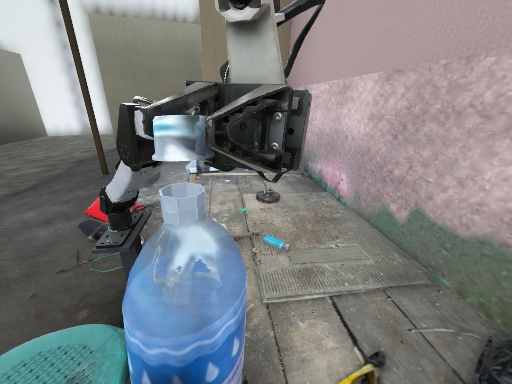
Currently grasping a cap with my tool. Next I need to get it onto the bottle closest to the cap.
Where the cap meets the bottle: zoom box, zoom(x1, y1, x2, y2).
zoom(100, 60, 260, 220)
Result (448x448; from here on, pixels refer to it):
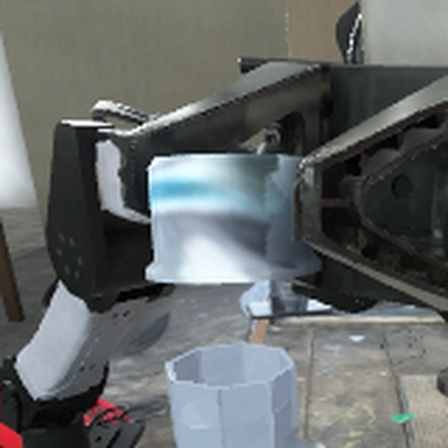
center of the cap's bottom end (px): [237, 272]
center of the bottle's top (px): [230, 362]
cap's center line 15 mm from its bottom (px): [228, 194]
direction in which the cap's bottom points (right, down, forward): [0.02, 0.96, 0.27]
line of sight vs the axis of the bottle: 69 deg
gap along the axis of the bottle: 2.3 cm
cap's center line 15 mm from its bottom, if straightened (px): [230, 195]
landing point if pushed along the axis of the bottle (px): [247, 376]
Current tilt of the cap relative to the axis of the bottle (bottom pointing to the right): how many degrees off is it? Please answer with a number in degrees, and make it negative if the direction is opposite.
+1
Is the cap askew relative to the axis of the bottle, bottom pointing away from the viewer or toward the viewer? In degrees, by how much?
8 deg toward
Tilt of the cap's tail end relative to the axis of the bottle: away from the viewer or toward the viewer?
away
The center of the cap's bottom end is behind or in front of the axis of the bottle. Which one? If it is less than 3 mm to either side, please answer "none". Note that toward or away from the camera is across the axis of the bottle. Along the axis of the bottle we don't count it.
in front
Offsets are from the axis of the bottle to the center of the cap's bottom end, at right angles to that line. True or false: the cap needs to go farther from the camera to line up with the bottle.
True
